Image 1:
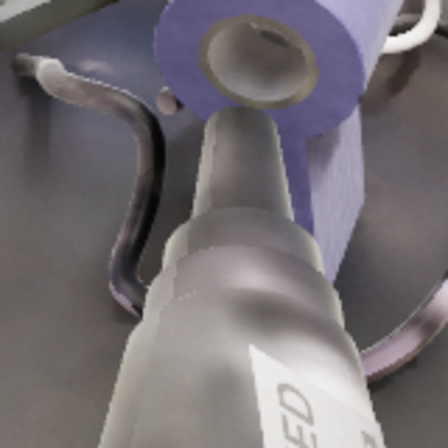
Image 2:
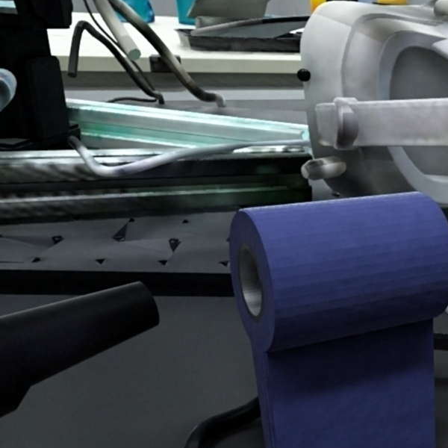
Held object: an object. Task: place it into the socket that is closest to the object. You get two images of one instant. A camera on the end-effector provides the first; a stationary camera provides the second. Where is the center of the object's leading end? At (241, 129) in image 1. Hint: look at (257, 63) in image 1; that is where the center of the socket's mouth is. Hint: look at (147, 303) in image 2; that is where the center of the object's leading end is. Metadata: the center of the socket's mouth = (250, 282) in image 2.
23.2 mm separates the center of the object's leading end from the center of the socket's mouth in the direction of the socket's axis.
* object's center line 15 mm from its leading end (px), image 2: (75, 331)
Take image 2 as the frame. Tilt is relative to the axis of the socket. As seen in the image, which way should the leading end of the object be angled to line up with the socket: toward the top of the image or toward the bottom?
bottom
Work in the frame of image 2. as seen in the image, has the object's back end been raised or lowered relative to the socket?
it's been lowered.
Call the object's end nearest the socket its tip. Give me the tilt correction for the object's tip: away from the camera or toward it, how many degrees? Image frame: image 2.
Toward the camera, 11.1°
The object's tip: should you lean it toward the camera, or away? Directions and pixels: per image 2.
toward
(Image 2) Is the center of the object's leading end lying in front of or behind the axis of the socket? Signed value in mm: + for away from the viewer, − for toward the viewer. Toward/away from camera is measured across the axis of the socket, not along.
-2.9
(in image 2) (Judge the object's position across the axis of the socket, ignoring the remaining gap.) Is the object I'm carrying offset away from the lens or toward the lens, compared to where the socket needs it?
It's offset toward the lens.
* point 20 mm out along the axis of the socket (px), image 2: (160, 296)
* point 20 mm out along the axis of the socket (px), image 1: (225, 116)
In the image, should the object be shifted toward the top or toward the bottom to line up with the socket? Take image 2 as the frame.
Toward the top
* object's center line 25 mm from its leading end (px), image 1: (242, 238)
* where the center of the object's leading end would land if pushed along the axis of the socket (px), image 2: (254, 287)
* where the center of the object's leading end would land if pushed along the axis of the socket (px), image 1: (277, 66)
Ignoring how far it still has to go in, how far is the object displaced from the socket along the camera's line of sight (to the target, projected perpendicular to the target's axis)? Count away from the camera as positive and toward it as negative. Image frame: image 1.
-1.2 mm
